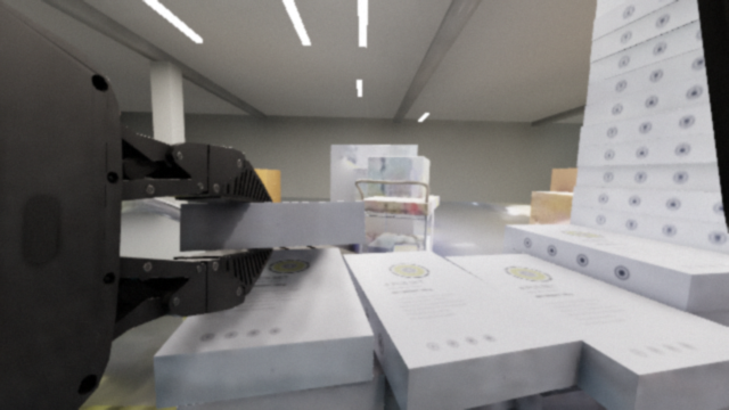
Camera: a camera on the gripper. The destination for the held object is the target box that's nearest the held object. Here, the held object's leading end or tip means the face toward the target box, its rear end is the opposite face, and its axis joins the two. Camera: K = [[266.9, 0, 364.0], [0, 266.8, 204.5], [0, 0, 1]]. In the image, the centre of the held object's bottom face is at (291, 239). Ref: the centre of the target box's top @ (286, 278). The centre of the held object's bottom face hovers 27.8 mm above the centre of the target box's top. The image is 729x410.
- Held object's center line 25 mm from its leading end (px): (291, 214)
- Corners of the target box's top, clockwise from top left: (244, 250), (338, 247), (374, 335), (151, 357)
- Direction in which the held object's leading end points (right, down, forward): [0.03, 1.00, -0.07]
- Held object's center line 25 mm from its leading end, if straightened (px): (291, 214)
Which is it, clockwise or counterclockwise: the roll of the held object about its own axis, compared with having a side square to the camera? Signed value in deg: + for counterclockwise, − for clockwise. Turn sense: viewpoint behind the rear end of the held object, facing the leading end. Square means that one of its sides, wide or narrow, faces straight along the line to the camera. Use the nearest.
-5
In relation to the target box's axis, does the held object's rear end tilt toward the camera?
No
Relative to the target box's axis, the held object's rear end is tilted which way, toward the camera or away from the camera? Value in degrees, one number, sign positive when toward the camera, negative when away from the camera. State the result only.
-11
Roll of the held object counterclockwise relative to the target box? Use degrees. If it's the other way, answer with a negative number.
-1
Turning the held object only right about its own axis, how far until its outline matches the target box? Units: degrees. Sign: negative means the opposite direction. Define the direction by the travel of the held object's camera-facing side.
+1
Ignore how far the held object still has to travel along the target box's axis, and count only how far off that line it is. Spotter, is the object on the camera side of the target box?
No
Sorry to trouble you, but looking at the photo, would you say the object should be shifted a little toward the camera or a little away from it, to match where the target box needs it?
toward
